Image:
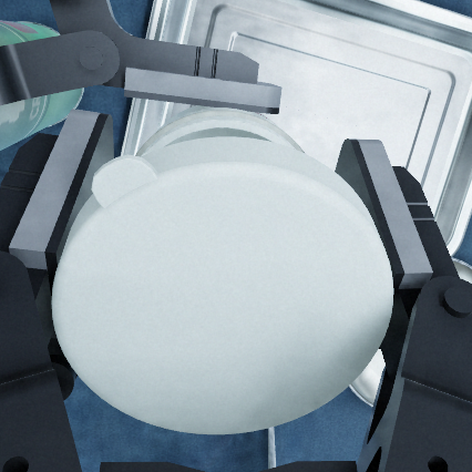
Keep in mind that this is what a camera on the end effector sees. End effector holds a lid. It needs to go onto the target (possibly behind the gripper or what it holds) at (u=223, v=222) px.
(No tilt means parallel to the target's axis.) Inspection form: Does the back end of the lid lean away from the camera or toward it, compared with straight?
The back end leans 16° away from the camera.
